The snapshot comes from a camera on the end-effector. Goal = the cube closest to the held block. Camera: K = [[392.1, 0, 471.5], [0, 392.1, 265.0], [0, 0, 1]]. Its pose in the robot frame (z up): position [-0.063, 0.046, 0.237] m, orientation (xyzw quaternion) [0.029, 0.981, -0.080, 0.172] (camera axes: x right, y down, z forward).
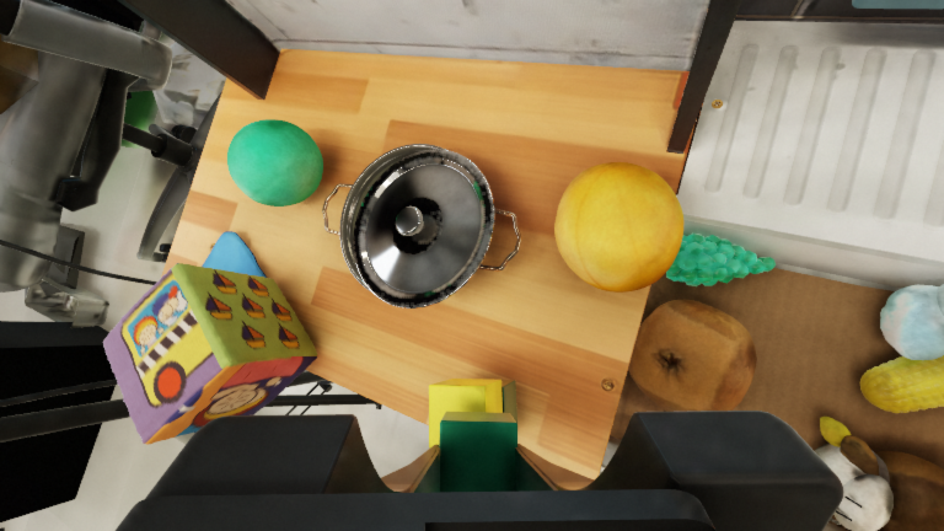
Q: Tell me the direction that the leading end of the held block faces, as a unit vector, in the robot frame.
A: [0.34, 0.07, -0.94]
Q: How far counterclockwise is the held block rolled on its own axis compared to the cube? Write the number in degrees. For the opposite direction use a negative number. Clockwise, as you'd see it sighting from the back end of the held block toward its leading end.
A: -2.4
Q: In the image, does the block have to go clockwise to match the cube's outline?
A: No.
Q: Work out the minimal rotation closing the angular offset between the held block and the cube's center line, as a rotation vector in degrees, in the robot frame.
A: [-4, 20, 0]
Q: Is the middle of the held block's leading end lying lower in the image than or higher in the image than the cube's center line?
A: lower
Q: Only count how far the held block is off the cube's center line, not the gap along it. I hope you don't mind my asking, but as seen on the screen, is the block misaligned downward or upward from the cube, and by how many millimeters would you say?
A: Downward, 9.4 mm
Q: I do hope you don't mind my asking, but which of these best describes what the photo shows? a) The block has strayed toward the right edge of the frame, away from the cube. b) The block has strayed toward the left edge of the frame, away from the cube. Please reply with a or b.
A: a
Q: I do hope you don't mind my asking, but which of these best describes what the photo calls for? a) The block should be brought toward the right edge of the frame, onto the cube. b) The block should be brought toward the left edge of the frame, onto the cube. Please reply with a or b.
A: b
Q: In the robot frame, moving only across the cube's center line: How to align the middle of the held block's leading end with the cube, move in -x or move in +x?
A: +x
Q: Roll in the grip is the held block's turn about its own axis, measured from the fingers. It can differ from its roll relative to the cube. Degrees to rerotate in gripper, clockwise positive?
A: -2.0°
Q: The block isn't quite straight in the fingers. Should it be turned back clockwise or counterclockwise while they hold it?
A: It should be turned back counterclockwise, 2.0 degrees.
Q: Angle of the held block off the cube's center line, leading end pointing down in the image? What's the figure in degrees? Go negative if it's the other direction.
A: 4.6
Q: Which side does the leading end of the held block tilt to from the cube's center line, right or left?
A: left
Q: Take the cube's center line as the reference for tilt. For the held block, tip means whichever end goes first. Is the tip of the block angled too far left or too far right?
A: Too far left
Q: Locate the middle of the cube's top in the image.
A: (456, 417)
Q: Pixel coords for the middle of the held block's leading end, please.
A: (477, 447)
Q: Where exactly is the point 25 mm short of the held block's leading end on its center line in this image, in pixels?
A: (477, 461)
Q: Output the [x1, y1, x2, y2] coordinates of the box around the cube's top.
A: [427, 384, 487, 453]
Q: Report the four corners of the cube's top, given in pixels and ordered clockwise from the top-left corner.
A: (427, 384), (485, 385), (487, 453), (428, 449)
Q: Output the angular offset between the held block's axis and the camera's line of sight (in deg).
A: 11.2°
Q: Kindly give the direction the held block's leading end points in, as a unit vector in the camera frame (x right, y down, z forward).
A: [0.00, 0.24, 0.97]
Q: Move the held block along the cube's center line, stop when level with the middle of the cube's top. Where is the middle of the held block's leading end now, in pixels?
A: (483, 441)
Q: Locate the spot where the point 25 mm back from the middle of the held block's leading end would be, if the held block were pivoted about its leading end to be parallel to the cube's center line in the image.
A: (455, 465)
